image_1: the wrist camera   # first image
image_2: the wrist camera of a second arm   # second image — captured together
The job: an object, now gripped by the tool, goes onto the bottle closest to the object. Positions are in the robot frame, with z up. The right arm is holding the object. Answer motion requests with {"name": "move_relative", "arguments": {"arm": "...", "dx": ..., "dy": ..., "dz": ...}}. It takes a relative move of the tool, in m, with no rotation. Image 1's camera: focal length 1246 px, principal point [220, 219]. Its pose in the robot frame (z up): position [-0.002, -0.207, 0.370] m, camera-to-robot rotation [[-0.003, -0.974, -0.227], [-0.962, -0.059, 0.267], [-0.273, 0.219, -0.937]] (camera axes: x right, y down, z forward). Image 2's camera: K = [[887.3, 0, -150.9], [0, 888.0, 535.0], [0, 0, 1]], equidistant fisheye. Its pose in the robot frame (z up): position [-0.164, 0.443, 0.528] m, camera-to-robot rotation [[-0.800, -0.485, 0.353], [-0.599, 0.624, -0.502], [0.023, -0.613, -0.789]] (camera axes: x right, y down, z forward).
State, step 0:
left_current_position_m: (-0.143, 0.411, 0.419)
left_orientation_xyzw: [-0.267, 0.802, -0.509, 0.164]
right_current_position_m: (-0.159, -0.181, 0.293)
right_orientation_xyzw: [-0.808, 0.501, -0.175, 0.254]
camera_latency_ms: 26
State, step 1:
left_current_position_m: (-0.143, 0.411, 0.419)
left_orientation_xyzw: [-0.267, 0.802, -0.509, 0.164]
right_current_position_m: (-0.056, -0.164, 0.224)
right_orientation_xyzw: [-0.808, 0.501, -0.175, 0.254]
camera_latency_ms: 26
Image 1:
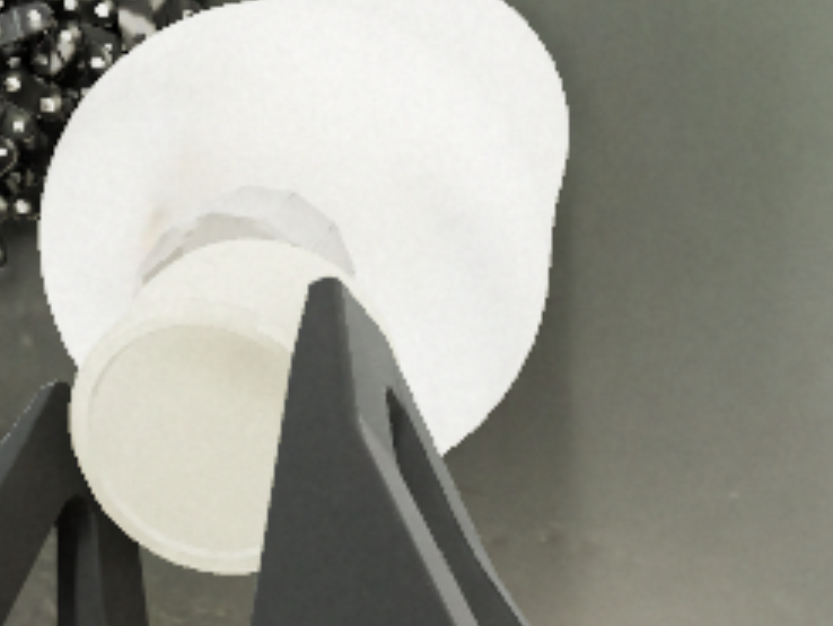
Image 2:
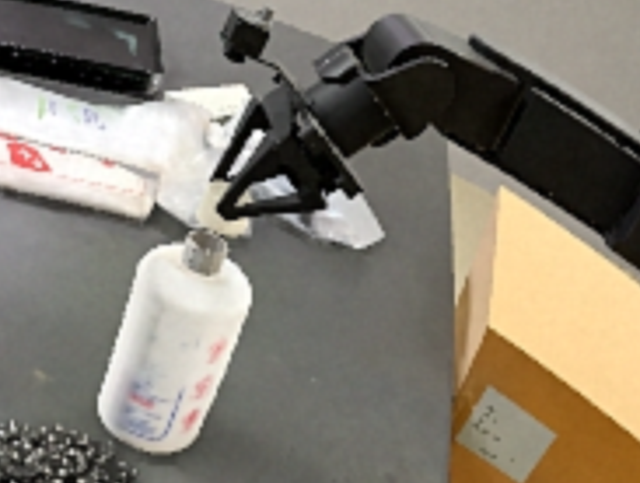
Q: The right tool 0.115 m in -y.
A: {"name": "move_relative", "arguments": {"arm": "right", "dx": 0.000, "dy": -0.115, "dz": 0.000}}
